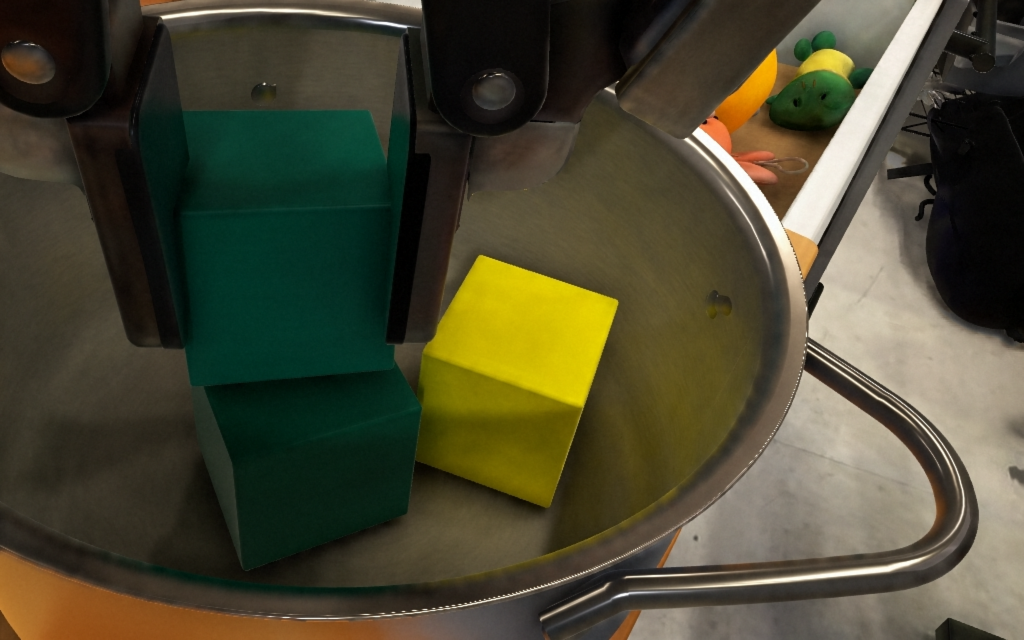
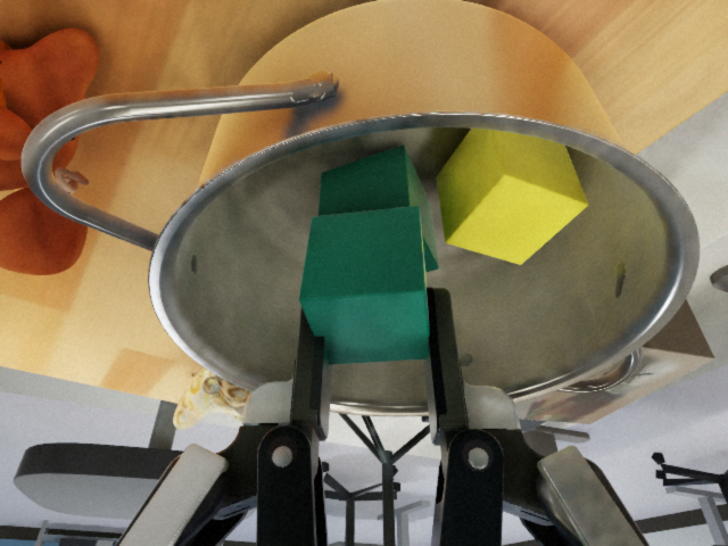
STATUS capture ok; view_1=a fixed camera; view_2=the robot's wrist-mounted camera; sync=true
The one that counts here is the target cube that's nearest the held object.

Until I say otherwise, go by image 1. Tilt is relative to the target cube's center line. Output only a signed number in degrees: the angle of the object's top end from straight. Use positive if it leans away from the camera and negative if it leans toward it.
5
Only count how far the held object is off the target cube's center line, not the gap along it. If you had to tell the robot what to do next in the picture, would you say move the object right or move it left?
I'd say move it right.
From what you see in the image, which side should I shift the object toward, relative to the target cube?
The right
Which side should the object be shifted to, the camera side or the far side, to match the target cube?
The camera side, 7.4 mm.
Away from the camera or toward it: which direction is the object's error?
Away from the camera.
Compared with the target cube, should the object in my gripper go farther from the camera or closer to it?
It should go closer to the camera.
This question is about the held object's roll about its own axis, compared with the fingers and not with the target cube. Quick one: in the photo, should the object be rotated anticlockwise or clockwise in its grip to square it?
It should be rotated clockwise in its grip.
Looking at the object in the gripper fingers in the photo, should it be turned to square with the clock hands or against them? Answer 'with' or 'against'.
with
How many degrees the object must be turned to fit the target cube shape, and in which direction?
14° counterclockwise
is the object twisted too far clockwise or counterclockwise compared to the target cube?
clockwise
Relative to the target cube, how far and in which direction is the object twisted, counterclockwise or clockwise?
It's twisted 14° clockwise.
